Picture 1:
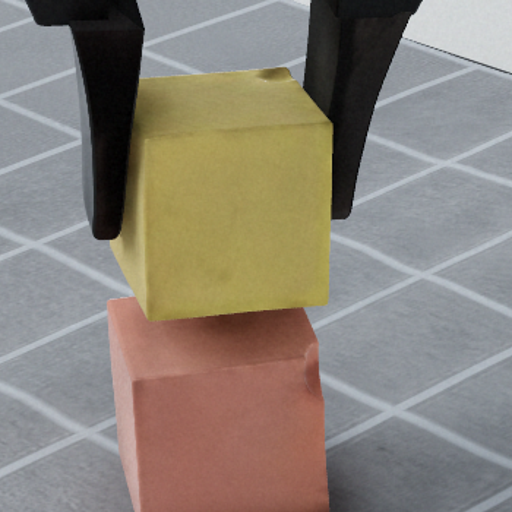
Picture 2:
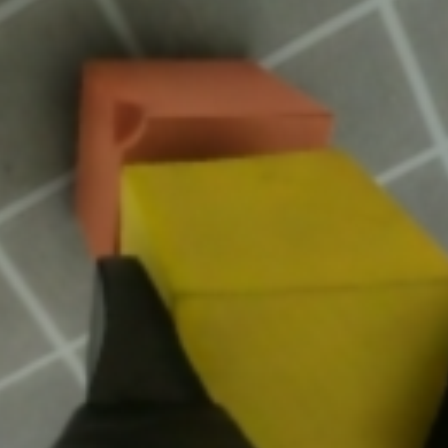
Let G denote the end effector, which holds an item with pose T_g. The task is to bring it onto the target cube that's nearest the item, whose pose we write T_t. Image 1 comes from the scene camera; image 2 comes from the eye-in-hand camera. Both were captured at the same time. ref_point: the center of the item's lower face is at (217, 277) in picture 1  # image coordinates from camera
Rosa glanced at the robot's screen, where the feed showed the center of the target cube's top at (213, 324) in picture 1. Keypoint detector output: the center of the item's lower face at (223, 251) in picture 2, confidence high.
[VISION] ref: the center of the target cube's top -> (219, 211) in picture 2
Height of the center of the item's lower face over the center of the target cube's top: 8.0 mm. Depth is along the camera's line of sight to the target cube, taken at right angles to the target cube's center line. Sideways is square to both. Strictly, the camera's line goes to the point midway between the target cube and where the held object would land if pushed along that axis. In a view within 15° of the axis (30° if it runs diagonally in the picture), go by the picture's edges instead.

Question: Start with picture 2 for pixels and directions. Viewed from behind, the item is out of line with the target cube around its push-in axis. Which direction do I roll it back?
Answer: Clockwise
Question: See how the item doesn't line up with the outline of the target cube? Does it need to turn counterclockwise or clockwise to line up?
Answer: clockwise
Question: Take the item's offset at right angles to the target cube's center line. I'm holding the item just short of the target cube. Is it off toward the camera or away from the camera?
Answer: It's off away from the camera.
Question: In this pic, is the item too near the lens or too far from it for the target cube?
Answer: Too far
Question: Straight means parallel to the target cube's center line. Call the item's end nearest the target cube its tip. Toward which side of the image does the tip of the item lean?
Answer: Right
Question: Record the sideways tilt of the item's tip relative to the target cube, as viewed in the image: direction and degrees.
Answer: Right, 4.8°
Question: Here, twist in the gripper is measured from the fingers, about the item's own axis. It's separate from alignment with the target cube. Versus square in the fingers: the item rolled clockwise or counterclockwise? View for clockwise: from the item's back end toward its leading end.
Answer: counterclockwise
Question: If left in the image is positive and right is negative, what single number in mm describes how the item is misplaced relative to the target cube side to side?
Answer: +3.4 mm
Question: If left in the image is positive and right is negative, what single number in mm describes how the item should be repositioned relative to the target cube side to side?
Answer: -3.4 mm
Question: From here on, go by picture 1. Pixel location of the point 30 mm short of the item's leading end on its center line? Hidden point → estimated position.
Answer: (221, 124)
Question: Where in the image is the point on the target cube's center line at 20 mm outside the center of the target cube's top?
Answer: (207, 226)
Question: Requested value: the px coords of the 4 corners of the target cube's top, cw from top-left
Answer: (104, 295), (289, 272), (327, 354), (131, 380)
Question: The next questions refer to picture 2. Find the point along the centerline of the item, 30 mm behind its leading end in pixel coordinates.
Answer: (287, 373)
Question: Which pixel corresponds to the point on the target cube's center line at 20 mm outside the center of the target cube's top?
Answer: (267, 272)
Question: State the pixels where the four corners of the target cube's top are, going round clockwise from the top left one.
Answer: (123, 117), (338, 112), (304, 295), (109, 301)
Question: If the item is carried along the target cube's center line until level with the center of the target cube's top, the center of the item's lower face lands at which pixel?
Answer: (206, 228)
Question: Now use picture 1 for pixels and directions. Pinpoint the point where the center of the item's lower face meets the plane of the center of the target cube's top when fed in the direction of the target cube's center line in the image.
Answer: (219, 315)
